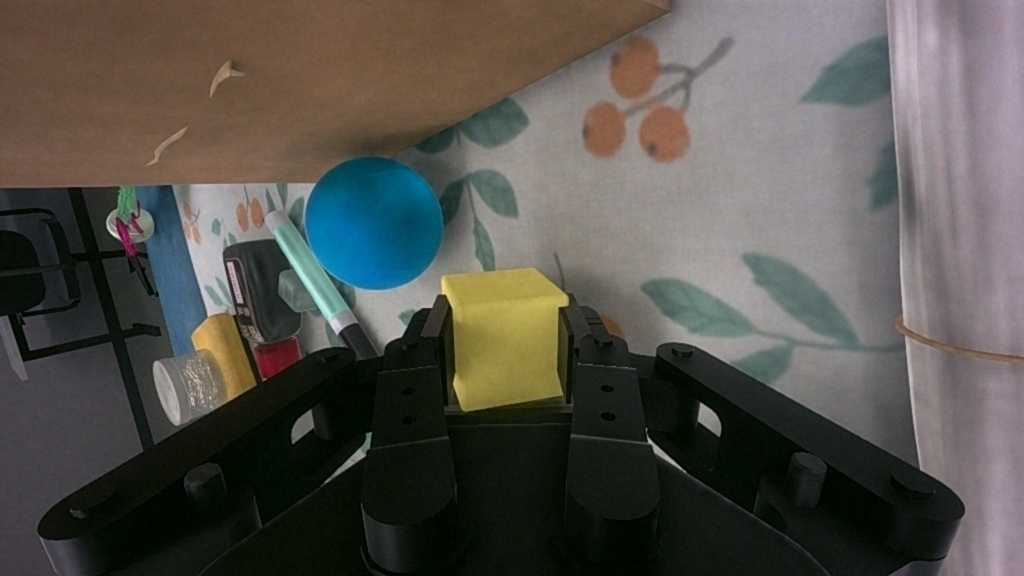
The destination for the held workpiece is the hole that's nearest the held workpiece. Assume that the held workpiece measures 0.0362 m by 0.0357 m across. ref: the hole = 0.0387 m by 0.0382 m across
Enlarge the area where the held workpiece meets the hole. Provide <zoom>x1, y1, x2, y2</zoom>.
<zoom>390, 260, 600, 470</zoom>
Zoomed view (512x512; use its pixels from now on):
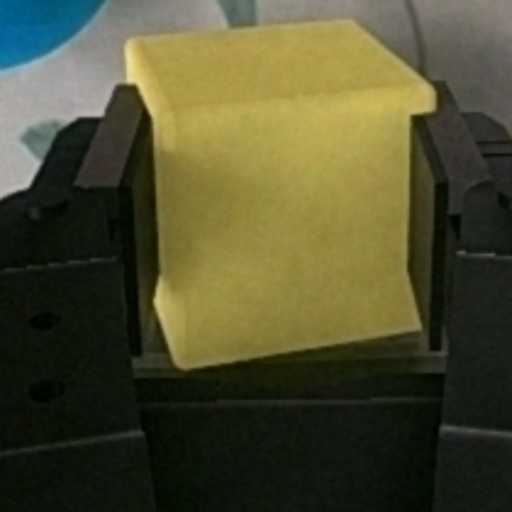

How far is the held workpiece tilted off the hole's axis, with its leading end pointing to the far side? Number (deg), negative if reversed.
+2

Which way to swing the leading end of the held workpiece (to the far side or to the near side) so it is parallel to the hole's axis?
near side

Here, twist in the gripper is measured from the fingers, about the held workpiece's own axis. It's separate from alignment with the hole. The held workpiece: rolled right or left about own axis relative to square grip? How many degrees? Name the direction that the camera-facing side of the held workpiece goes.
right, 15°

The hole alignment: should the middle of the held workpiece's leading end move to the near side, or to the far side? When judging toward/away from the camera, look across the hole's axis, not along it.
far side

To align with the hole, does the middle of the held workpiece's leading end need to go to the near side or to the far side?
far side

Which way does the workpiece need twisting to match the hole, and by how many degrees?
Clockwise, 12°

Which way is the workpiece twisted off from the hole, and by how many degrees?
Counterclockwise, 12°

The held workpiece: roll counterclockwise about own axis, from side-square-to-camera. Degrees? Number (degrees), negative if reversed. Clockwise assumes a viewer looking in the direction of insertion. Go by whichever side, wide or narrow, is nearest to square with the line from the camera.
+15

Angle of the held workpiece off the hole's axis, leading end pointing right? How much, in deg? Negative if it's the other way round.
0
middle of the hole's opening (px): [273, 284]
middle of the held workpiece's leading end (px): [274, 290]
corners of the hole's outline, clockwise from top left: [152, 237], [380, 229], [422, 342], [138, 353]
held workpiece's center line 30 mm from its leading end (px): [271, 99]
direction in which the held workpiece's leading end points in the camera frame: [0.01, 0.95, 0.30]
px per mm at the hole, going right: 6.5
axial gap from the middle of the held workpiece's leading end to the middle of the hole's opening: 1 mm
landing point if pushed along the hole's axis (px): [274, 298]
